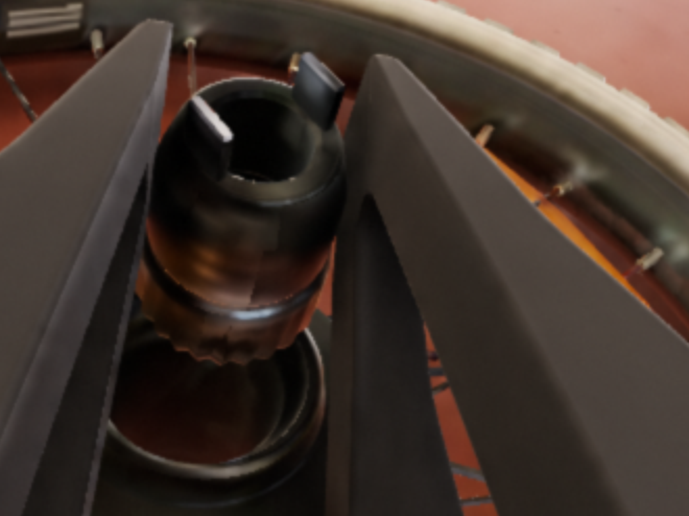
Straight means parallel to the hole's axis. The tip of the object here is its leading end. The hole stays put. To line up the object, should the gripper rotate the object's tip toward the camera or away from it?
Rotate the tip 9.9° toward the camera.
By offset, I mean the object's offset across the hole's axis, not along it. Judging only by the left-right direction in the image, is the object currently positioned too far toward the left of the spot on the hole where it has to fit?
No
